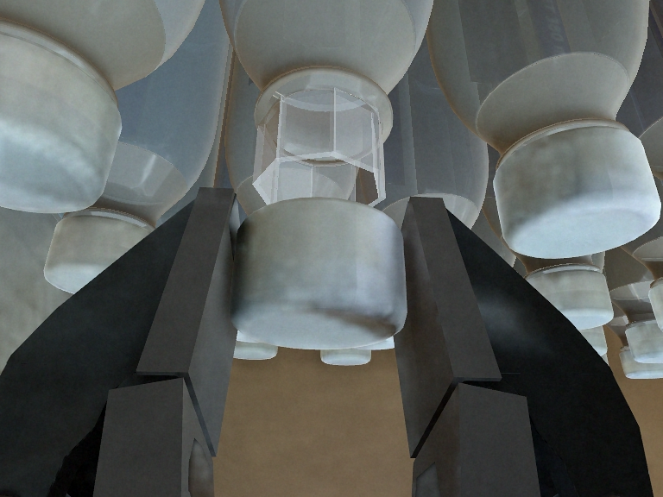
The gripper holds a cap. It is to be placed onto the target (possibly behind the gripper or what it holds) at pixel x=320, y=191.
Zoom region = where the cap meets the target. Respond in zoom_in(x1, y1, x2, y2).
zoom_in(110, 0, 440, 330)
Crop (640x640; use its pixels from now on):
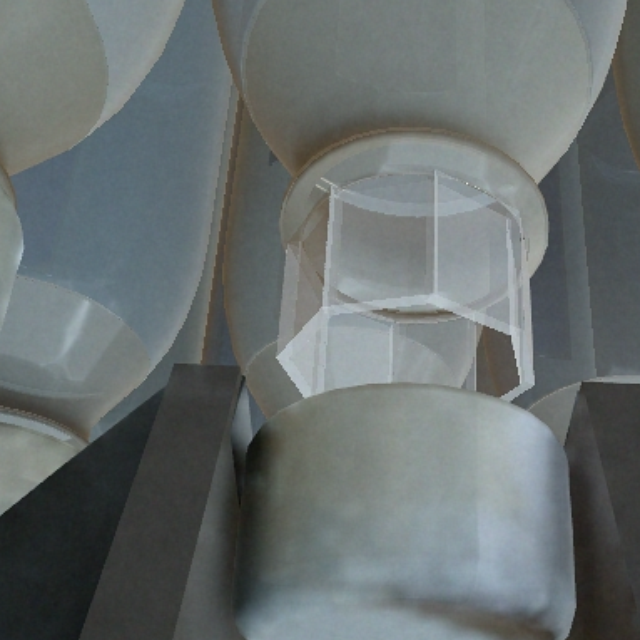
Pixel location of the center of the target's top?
(408, 371)
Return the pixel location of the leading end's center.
(407, 468)
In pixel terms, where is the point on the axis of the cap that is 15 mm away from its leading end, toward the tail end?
(404, 610)
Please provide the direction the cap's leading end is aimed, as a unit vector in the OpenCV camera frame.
[0.01, -0.90, 0.44]
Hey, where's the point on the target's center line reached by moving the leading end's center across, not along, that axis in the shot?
(406, 456)
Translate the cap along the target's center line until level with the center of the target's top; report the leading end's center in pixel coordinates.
(409, 385)
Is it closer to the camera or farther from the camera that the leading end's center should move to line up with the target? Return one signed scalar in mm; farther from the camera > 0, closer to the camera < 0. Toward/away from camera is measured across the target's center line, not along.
-2.8
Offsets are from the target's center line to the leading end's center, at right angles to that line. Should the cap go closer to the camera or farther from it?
Closer
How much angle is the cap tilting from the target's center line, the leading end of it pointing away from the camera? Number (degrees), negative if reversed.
3
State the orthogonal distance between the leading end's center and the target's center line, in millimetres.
2.8 mm
